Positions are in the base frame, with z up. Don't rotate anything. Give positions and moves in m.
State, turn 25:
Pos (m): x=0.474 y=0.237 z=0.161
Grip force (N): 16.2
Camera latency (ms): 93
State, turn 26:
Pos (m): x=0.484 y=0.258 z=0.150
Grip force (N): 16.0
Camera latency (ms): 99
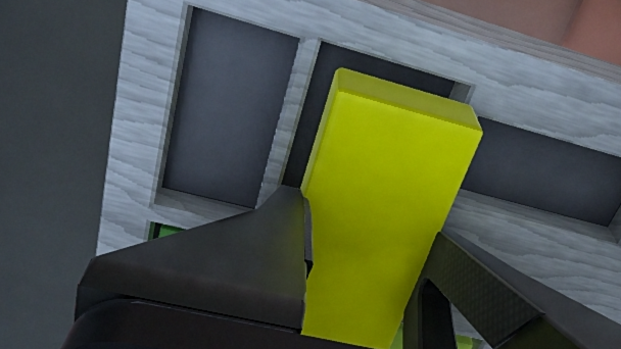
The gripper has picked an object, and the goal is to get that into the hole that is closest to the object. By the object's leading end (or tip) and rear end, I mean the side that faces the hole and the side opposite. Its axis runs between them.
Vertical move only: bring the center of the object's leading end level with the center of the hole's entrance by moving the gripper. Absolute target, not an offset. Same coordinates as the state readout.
x=0.484 y=0.258 z=0.147
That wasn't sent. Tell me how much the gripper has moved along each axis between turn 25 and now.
x=0.010 y=0.021 z=-0.011
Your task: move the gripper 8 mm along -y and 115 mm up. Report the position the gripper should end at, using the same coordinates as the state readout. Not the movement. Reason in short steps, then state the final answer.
Now at x=0.484 y=0.258 z=0.150
Move by x=0.000 y=-0.008 z=0.115
x: 0.484 + 0.000 = 0.484
y: 0.258 - 0.008 = 0.250
z: 0.150 + 0.115 = 0.265
So: x=0.484 y=0.250 z=0.265
